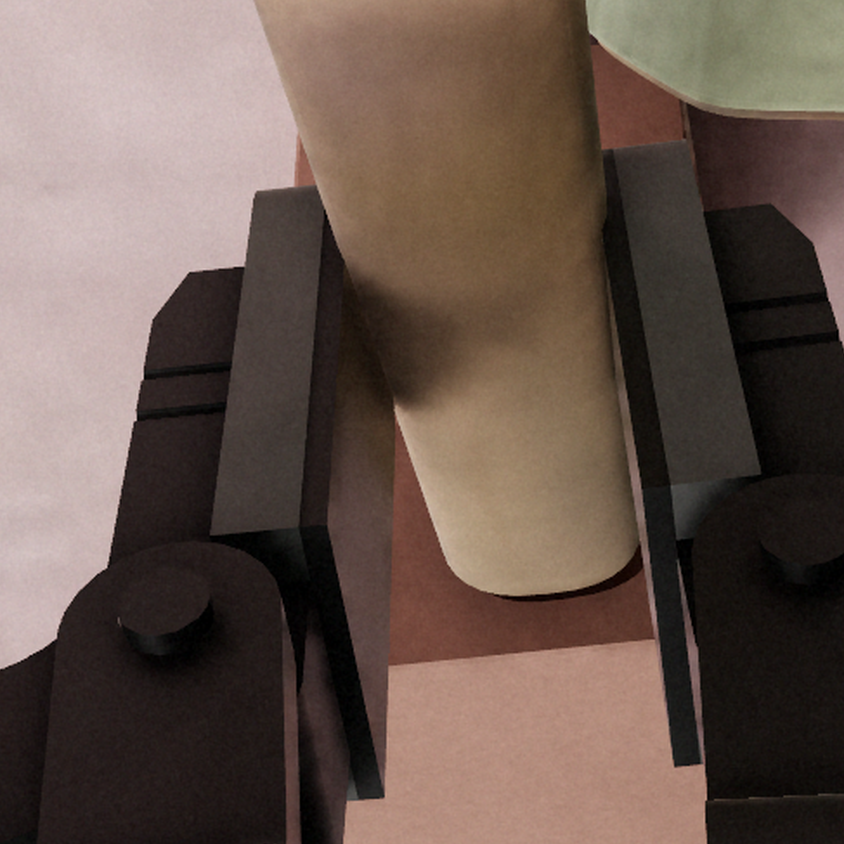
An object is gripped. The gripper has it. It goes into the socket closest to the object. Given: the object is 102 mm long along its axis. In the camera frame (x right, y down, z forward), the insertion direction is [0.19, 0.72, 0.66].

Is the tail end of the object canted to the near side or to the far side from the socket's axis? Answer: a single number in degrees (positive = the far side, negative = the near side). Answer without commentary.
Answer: -17
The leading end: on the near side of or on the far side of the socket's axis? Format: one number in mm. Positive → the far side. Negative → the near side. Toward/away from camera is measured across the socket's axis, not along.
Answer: -10.6
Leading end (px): x=541, y=525
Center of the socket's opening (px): x=559, y=536
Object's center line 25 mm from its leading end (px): x=518, y=423
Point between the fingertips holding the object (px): x=490, y=332
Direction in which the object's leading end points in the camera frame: [0.12, 0.51, 0.85]
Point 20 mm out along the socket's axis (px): x=526, y=410
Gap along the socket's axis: 16.9 mm
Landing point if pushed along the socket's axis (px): x=569, y=630
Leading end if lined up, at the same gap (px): x=532, y=430
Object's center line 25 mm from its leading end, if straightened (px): x=493, y=348
